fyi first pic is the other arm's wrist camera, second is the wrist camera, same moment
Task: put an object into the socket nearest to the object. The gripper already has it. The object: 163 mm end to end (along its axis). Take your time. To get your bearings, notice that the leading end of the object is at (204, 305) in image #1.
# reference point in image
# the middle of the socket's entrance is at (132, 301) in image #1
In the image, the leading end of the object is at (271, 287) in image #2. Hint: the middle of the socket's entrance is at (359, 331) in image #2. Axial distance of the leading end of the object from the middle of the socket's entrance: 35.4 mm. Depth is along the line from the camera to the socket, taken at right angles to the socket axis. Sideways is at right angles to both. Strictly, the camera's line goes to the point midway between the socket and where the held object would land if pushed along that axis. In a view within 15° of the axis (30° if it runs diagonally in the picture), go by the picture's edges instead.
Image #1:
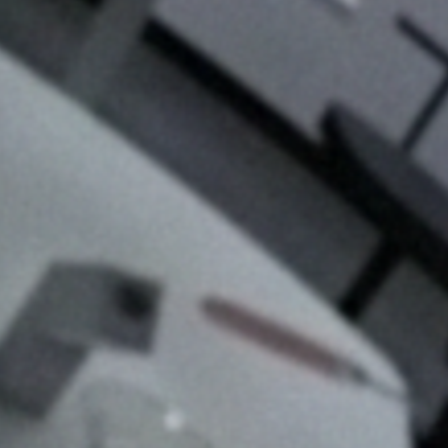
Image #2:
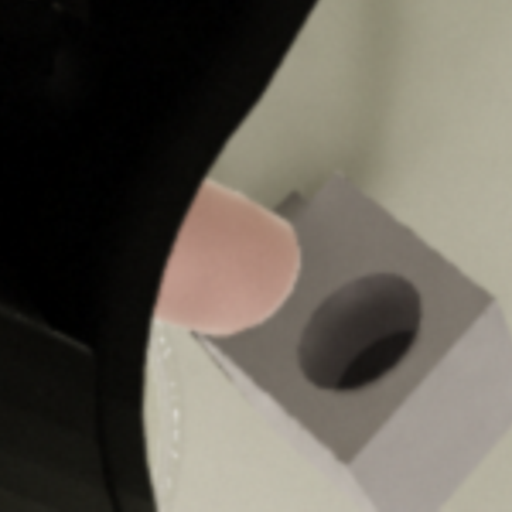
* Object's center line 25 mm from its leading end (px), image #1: (257, 331)
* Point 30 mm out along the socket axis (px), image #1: (179, 305)
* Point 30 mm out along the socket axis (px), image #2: (309, 244)
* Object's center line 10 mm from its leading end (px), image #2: (218, 264)
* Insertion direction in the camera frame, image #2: [0.26, 0.48, 0.84]
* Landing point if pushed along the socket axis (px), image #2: (335, 385)
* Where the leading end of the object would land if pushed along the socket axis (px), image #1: (148, 300)
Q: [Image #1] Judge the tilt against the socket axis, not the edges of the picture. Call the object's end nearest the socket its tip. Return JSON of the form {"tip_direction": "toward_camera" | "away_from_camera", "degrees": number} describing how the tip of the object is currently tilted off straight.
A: {"tip_direction": "toward_camera", "degrees": 14}
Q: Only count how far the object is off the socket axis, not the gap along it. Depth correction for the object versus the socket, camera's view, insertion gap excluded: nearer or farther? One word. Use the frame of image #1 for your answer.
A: nearer
